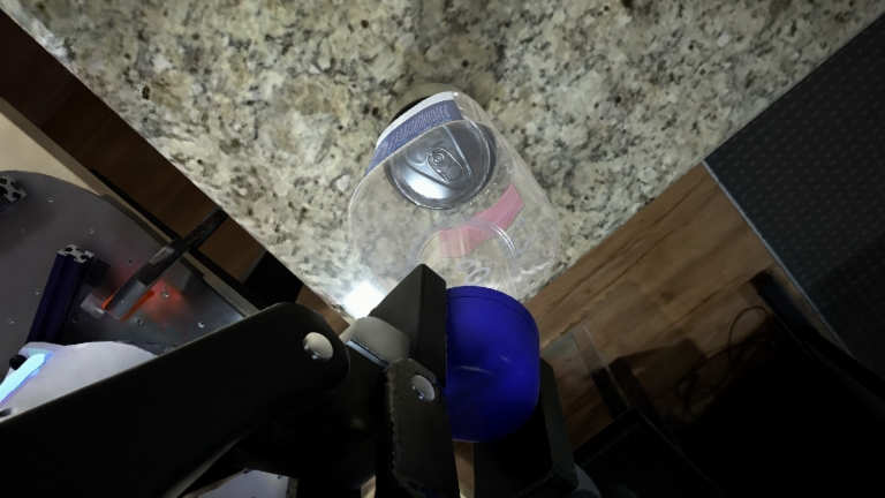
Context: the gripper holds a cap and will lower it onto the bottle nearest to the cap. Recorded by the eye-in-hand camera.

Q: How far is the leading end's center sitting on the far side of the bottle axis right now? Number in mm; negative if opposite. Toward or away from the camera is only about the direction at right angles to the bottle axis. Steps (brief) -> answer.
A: Leading end at (473,337), bottle at (467,300)
Gap along the axis ≈ 11.9 mm
Pushed straight on, it lands at (469,314)
Its miss has a component of 14.4 px further from the camera
Scale that way ≈ 3.58 px/mm
Offset = 14.4 / 3.58 = 4.0 mm
Final answer: 4.0
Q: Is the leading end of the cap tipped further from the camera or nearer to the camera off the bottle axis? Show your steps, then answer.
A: Leading end at (473,337)
20 mm back along its center line: (466,402)
If it were straight, that would be at (481,385)
The difference has a component of 16.8 px further from the camera
At about 4.19 px/mm, that's 16.8 / 4.19 = 4.0 mm
Its rear end leans asin(4.0 / 20) = 12° that way, so its leading end points nearer to the camera
Final answer: Nearer
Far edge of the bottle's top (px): (474,344)
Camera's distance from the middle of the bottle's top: 14.5 cm
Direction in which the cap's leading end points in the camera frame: [0.11, -0.54, 0.83]
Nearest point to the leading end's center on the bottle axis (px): (471,322)
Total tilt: 16 deg
